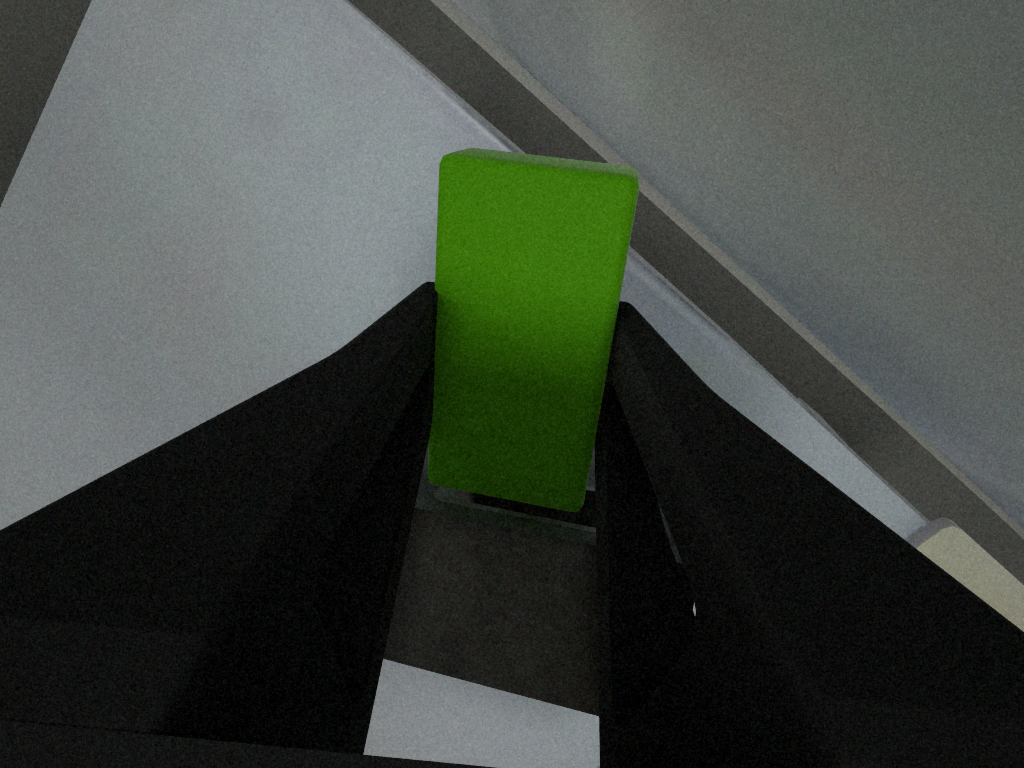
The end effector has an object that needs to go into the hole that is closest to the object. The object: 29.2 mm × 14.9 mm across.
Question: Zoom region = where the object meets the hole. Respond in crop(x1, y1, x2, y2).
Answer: crop(270, 0, 810, 540)
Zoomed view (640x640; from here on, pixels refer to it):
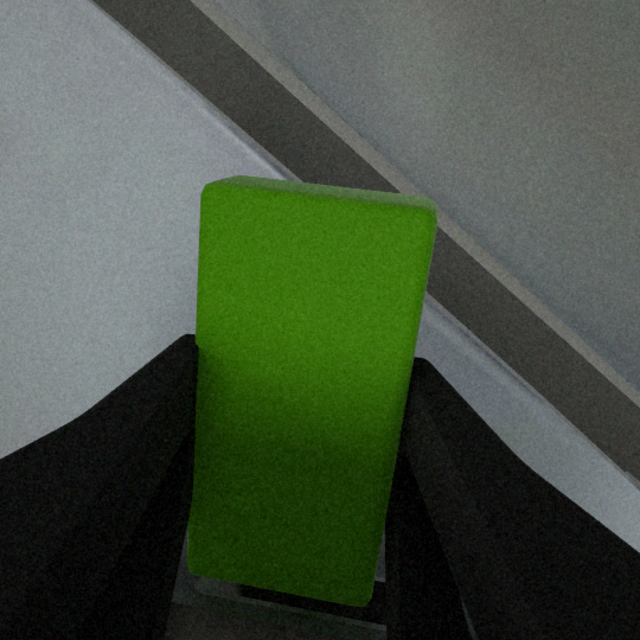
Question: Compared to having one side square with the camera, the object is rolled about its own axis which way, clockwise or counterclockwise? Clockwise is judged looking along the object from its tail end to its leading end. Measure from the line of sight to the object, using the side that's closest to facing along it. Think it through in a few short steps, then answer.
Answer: Across its leading end, its midline runs from [197, 552] to [372, 585]
Square to the camera, that would run from [195, 558] to [372, 578]
So it's rolled about 8° clockwise
Answer: Clockwise
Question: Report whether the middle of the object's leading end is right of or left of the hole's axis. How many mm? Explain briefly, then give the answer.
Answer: Leading end at [283, 568], hole at [317, 589]
Gap along the axis ≈ 2.8 mm
Pushed straight in, it lands at [282, 584]
Its miss has a component of 35.5 px left
Scale that way ≈ 6.15 px/mm
Offset = 35.5 / 6.15 = 5.8 mm
Answer: Left, 5.8 mm
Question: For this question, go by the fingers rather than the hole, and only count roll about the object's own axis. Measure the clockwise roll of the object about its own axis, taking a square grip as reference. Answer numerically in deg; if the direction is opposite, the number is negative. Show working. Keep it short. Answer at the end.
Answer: Across its leading end, its midline runs from [197, 552] to [372, 585]
Square in the fingers, that would run from [194, 559] to [372, 577]
So it's rolled about 9° clockwise
Answer: 9
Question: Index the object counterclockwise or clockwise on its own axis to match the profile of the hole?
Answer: Clockwise
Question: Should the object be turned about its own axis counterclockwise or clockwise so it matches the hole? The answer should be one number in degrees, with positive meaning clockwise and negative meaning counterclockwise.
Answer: 4
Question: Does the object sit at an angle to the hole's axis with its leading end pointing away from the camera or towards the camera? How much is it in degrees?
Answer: Away, 11 deg
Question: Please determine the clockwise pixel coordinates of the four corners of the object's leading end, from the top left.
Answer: [210, 529], [376, 560], [368, 613], [183, 577]
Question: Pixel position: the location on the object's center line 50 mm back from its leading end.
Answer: [317, 254]
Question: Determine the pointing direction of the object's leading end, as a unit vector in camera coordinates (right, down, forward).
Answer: [-0.09, 0.90, 0.43]
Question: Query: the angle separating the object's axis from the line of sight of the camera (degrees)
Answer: 55 deg
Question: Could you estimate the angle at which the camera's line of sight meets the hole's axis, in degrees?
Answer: 65 deg
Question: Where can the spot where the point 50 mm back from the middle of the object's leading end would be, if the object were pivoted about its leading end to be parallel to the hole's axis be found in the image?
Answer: [318, 249]
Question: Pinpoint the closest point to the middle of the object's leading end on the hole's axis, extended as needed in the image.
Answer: [319, 573]
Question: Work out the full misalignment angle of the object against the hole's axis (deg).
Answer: 11 deg
